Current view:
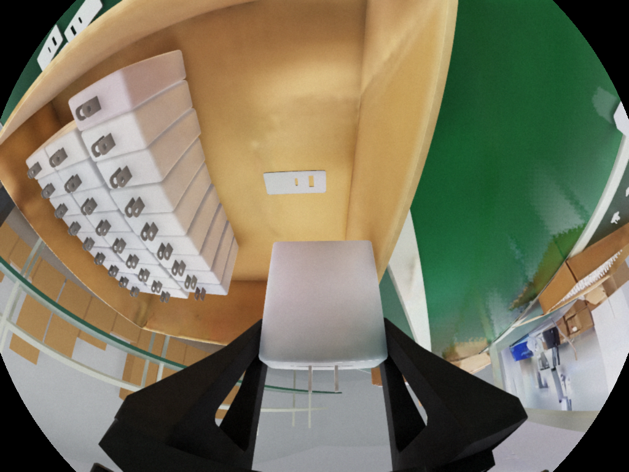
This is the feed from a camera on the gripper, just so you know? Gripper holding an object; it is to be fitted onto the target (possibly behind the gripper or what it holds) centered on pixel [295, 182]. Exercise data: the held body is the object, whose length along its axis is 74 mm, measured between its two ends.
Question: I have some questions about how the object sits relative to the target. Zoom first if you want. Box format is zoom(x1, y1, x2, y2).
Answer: zoom(210, 80, 540, 410)
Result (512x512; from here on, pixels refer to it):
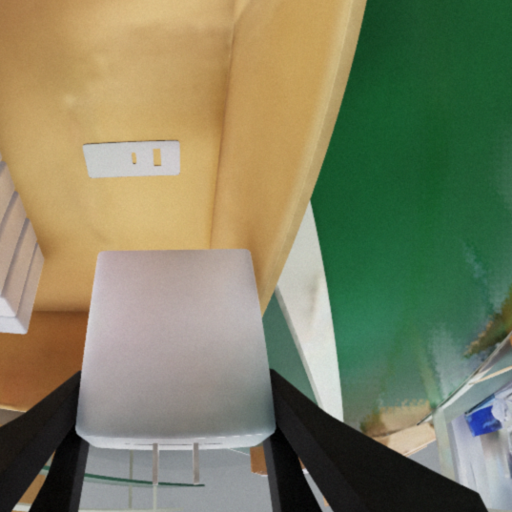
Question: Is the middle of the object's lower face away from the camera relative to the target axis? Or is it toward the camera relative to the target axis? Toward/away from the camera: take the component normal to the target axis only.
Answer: toward
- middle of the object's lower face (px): [174, 271]
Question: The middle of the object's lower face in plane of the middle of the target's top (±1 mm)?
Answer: no
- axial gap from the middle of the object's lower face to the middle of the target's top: 0.0773 m
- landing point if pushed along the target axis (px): [171, 149]
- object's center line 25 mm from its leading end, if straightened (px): [175, 332]
